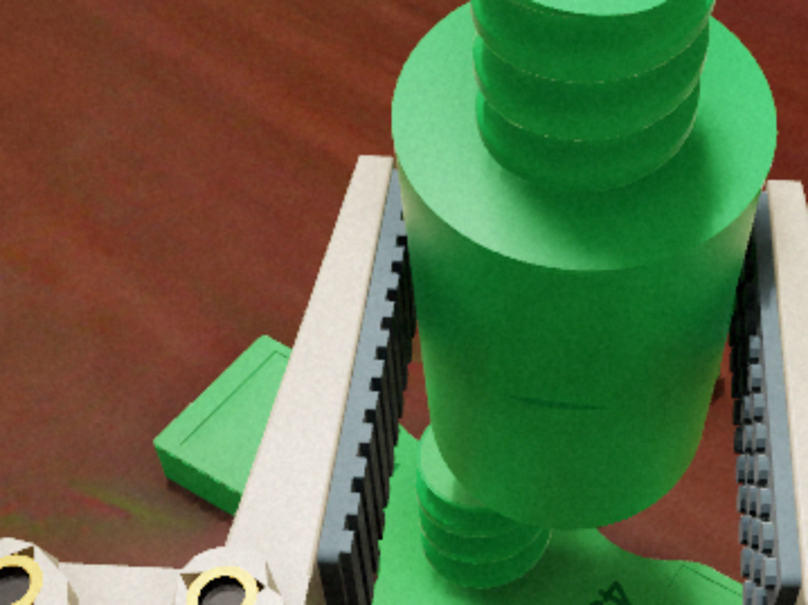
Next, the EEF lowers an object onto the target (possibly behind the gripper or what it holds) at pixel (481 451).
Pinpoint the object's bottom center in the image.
(568, 400)
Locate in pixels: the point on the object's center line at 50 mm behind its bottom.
(579, 204)
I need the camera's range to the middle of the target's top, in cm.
21.7 cm
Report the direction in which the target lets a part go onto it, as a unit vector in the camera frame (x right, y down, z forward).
[-0.05, 0.68, 0.73]
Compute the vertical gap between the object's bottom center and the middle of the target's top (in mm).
21 mm
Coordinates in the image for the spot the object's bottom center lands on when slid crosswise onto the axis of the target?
(478, 372)
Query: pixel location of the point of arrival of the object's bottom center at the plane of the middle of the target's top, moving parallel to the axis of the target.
(564, 478)
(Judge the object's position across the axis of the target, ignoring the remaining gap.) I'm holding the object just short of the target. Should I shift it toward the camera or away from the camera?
I should shift it away from the camera.
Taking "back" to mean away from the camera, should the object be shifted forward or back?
back
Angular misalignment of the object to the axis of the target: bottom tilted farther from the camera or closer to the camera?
farther
